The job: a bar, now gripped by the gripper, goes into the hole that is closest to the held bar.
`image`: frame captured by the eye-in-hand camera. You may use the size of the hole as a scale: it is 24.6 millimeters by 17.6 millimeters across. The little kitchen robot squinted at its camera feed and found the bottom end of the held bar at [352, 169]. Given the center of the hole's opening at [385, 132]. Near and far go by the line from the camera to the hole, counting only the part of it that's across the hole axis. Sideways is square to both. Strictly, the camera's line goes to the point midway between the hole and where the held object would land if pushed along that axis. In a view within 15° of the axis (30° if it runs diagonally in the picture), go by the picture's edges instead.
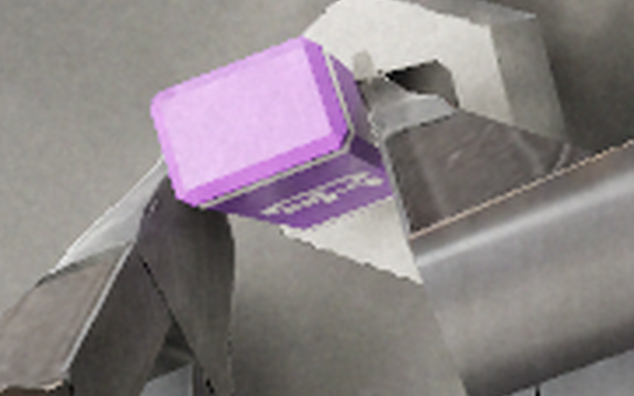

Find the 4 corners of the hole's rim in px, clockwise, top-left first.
[297, 93], [447, 56], [475, 171], [323, 207]
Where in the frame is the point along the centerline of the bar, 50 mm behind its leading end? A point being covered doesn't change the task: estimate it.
[274, 132]
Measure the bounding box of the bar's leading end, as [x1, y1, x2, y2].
[277, 103, 429, 235]
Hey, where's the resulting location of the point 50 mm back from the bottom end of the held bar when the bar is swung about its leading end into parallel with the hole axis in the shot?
[232, 228]
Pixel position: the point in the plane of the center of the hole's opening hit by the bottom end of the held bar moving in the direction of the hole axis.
[360, 165]
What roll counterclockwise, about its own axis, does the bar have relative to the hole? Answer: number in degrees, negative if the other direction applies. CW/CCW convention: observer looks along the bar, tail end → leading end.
8
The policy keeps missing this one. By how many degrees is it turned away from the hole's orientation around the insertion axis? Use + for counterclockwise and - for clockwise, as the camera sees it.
8°
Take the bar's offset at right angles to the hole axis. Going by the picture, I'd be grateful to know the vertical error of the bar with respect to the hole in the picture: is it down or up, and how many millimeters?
Down, 2.9 mm
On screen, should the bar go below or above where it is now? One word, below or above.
above
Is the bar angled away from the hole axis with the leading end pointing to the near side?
No
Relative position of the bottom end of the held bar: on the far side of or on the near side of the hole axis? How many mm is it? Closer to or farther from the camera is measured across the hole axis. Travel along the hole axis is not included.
Far side, 5.6 mm
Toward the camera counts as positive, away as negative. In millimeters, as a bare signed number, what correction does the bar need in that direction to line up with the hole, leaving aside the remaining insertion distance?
5.6
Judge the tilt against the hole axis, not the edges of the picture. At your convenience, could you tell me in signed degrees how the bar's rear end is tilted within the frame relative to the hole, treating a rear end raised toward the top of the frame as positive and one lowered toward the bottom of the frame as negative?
+9°
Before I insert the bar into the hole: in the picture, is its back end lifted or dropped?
Lifted
